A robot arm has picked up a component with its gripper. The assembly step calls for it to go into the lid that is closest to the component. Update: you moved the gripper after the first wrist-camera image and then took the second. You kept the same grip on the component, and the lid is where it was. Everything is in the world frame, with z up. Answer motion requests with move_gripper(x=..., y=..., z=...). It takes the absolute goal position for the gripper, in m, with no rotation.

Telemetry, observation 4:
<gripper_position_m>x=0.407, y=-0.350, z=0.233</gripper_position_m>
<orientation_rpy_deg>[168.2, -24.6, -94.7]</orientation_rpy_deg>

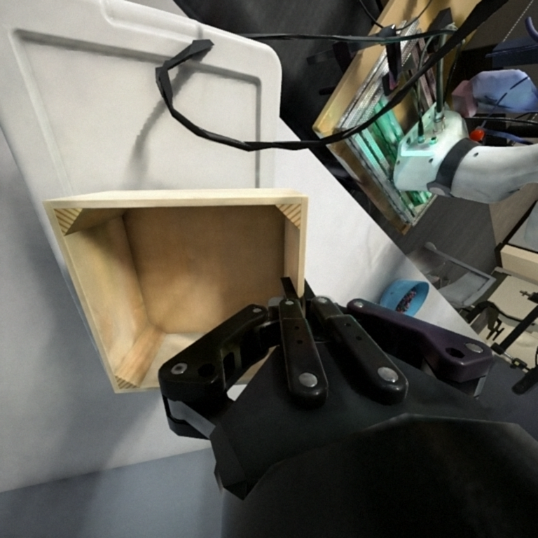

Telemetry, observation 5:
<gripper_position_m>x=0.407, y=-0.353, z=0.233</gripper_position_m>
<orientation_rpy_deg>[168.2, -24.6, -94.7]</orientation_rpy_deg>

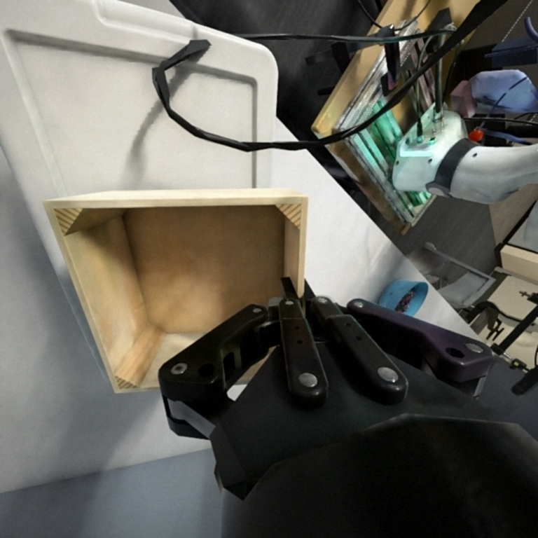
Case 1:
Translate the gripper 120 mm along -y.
move_gripper(x=0.407, y=-0.473, z=0.233)
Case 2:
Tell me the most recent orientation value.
[168.2, -24.6, -94.7]
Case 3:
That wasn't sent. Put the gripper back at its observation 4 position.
move_gripper(x=0.407, y=-0.350, z=0.233)
